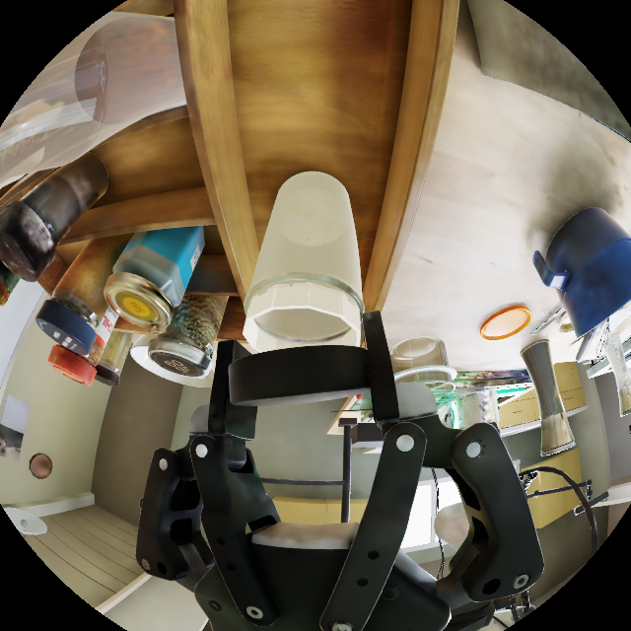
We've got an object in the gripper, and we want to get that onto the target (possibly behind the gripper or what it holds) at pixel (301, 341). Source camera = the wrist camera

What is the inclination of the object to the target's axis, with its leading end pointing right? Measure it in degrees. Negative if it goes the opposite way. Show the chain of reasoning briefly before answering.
Leading end at x=299, y=363
10 mm back along its center line: x=302, y=391
If it were straight, that would be at x=297, y=390
The difference has a component of 4.9 px right
At about 2.87 px/mm, that's 4.9 / 2.87 = 1.7 mm
Its back end leans asin(1.7 / 10) = 10° that way, so its leading end points left
=> -10
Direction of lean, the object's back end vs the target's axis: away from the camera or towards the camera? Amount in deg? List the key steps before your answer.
If it were straight, the object would be seen about 67° from end-on
It's seen about 78° from end-on
Its back end leans 78 - 67 = 11° away from the camera, so its leading end points towards the camera
=> 11° away
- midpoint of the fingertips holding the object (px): x=300, y=332
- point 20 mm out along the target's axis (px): x=297, y=392
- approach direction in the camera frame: [0.05, -0.83, 0.56]
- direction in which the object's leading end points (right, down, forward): [-0.11, -0.92, 0.38]
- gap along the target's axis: 8.9 mm
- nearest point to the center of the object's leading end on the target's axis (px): x=299, y=362
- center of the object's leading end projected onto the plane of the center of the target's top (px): x=301, y=342
